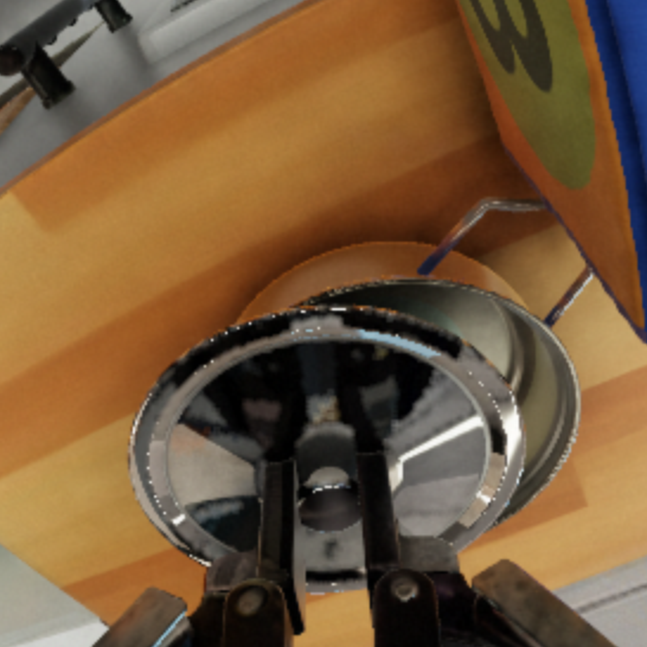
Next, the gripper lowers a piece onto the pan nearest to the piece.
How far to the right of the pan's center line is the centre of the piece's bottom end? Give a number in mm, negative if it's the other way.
-16.9
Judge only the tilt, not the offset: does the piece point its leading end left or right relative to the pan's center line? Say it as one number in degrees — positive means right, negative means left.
1
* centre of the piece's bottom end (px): [328, 469]
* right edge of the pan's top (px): [581, 420]
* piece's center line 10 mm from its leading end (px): [330, 499]
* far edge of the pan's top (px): [401, 559]
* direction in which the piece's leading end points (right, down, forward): [-0.02, -0.68, 0.73]
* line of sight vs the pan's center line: 46°
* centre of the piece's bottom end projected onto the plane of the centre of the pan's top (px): [327, 453]
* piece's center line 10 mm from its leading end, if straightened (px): [331, 500]
